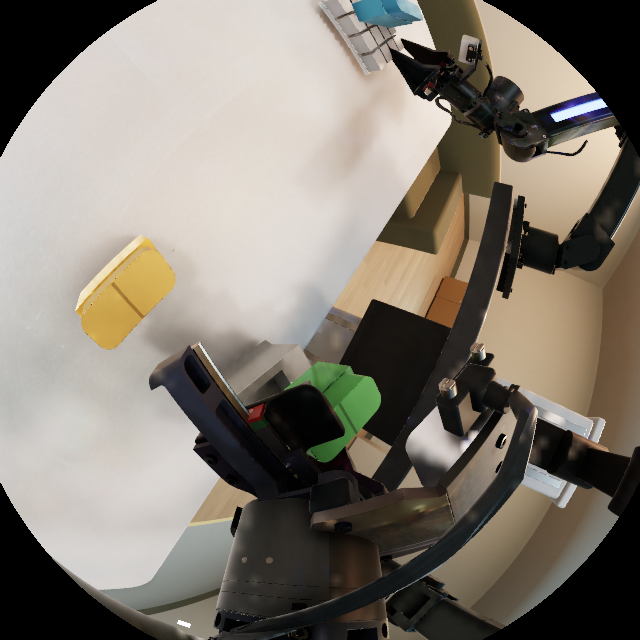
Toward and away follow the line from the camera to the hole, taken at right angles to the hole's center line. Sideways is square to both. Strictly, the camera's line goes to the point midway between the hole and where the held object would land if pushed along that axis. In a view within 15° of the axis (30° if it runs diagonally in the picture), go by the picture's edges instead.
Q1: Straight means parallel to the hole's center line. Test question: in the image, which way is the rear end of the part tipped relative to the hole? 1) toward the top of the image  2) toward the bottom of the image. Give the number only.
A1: 2
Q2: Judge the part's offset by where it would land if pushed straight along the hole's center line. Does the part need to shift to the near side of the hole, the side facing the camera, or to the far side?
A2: near
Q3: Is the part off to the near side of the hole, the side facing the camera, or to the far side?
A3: far
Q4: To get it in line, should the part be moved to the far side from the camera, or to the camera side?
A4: To the camera side, 12.0 mm.
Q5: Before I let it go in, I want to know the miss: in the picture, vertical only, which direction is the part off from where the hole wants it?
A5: Up
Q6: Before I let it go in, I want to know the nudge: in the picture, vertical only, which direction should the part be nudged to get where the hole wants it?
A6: Down
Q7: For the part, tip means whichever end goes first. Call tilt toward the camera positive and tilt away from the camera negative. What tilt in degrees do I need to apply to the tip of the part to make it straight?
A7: +3°
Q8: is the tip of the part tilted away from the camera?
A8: yes
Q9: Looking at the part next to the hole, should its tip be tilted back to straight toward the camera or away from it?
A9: Its tip should be tilted back toward the camera.
